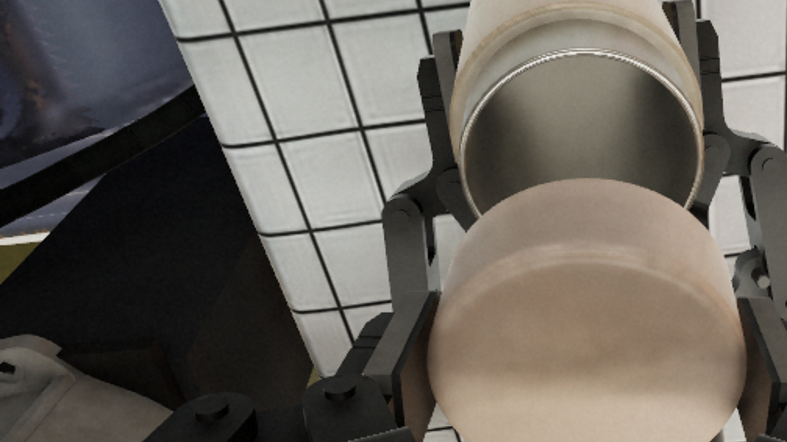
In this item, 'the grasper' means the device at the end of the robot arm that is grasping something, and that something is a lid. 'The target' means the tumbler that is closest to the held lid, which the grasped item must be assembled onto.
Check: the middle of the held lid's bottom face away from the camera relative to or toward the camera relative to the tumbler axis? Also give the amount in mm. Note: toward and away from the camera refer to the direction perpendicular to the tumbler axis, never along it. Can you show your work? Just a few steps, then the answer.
Leading end at (589, 302), tumbler at (583, 169)
Gap along the axis ≈ 18.9 mm
Pushed straight on, it lands at (583, 256)
Its miss has a component of 86.0 px away from the camera
Scale that way ≈ 3.64 px/mm
Offset = 86.0 / 3.64 = 23.6 mm
=> Away, 23.6 mm
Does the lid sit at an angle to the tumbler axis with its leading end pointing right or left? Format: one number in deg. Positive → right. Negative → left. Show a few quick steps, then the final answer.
Leading end at (589, 302)
20 mm back along its center line: (587, 362)
If it were straight, that would be at (595, 361)
The difference has a component of 8.6 px left
At about 4.9 px/mm, that's 8.6 / 4.9 = 1.8 mm
Its back end leans asin(1.8 / 20) = 5° that way, so its leading end points right
=> 5
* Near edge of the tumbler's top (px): (568, 47)
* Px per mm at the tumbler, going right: 4.4
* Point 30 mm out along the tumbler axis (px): (592, 239)
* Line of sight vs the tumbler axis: 27 deg
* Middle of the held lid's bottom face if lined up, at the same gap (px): (588, 211)
